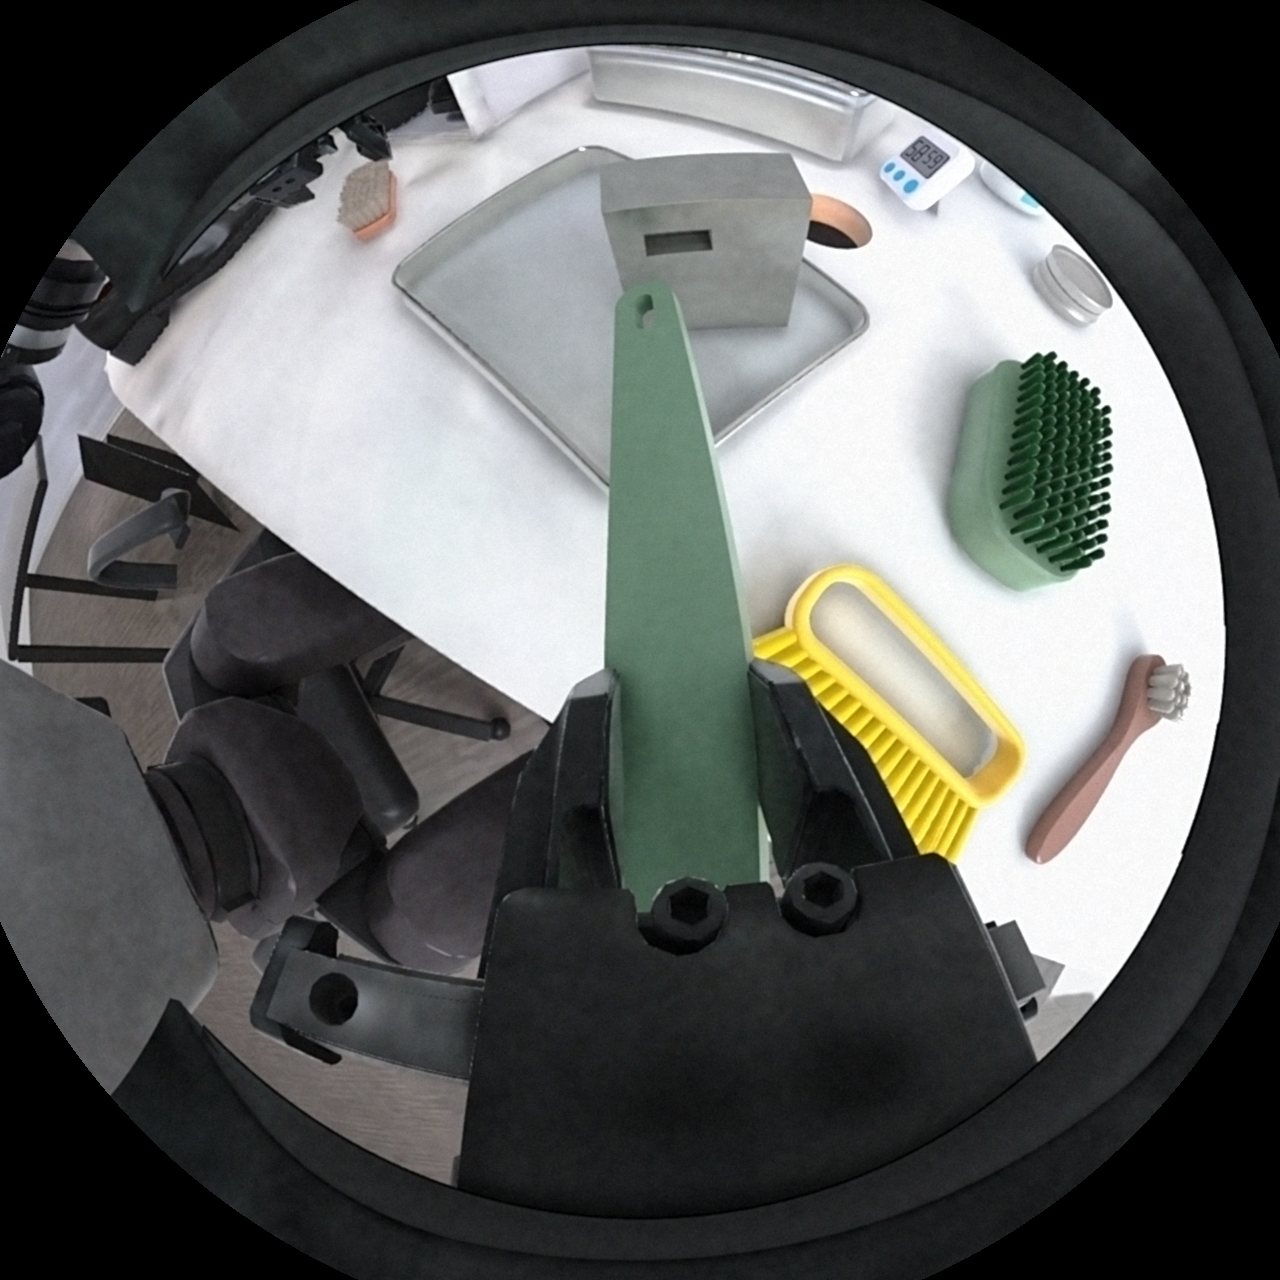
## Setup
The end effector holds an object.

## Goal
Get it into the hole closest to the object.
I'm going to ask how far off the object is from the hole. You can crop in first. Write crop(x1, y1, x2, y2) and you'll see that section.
crop(510, 200, 810, 500)
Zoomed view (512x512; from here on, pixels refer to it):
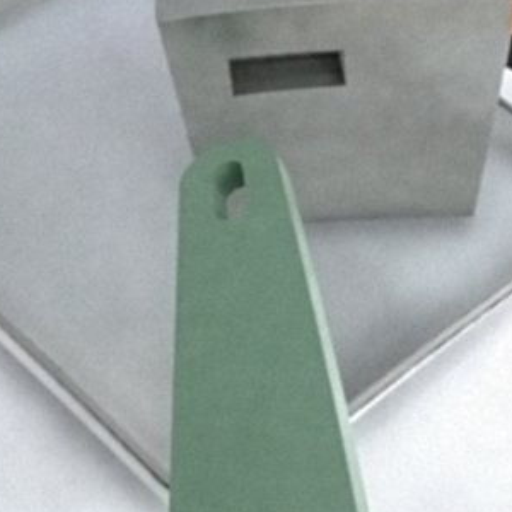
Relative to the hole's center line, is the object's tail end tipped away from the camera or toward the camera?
toward
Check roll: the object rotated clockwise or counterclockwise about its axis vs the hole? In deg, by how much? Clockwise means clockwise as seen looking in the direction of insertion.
counterclockwise, 15 degrees
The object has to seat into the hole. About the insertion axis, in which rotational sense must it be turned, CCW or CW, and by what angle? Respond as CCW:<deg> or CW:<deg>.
CW:15
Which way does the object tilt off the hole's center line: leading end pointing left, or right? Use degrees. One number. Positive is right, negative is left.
-1
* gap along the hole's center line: 21.9 mm
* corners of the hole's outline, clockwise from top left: [225, 59], [345, 49], [346, 86], [232, 96]
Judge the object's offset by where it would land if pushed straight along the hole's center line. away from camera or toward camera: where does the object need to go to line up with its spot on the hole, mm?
toward camera, 4.3 mm
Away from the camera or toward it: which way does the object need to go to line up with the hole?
toward
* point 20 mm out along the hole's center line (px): [297, 130]
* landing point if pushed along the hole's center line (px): [224, 91]
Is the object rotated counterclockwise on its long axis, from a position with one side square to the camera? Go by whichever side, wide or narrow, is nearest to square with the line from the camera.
yes
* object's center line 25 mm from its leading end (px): [238, 222]
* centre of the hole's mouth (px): [287, 72]
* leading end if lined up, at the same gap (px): [297, 135]
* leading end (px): [231, 155]
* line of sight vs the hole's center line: 41 degrees
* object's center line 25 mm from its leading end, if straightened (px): [239, 241]
